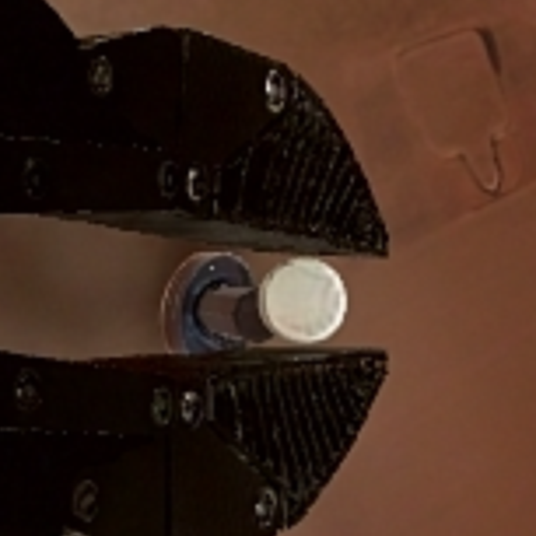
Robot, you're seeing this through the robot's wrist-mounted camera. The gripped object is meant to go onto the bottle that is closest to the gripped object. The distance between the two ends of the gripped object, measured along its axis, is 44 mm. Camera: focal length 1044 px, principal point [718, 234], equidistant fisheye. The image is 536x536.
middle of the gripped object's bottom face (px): [297, 301]
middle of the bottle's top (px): [258, 316]
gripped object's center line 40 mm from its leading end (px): [303, 301]
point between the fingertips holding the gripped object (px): [329, 301]
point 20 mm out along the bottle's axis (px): [280, 318]
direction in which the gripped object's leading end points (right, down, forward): [-0.42, 0.06, 0.91]

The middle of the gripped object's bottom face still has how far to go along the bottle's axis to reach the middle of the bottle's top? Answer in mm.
Hard to tell from nearly end-on: roughly 17 to 43 mm. A side view would settle it.
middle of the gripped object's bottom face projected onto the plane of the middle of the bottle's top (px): [268, 299]
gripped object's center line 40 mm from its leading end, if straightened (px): [360, 305]

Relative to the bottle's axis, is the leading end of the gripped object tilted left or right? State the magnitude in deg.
right, 15 degrees

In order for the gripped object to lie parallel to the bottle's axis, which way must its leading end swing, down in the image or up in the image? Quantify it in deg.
up, 1 degree

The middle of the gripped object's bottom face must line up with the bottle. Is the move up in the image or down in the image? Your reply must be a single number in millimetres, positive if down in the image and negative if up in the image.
4

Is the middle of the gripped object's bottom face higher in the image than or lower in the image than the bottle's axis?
higher

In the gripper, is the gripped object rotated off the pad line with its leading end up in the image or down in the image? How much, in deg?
0 degrees
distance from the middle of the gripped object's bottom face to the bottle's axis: 5 mm
